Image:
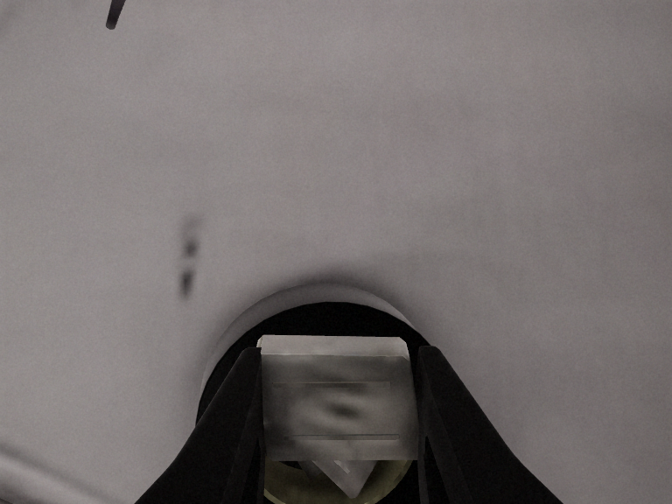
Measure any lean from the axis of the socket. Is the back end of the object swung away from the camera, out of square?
Yes
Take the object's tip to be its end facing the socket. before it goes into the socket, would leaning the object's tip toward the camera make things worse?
yes
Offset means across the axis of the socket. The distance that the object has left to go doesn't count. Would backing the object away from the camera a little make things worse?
No
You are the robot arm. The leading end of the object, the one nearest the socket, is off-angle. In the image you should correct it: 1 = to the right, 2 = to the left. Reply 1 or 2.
2
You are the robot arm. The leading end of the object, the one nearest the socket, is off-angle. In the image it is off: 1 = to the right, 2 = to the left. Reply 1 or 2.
1
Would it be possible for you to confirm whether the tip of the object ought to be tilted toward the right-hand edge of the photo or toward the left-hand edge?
It ought to be tilted toward the left-hand edge.
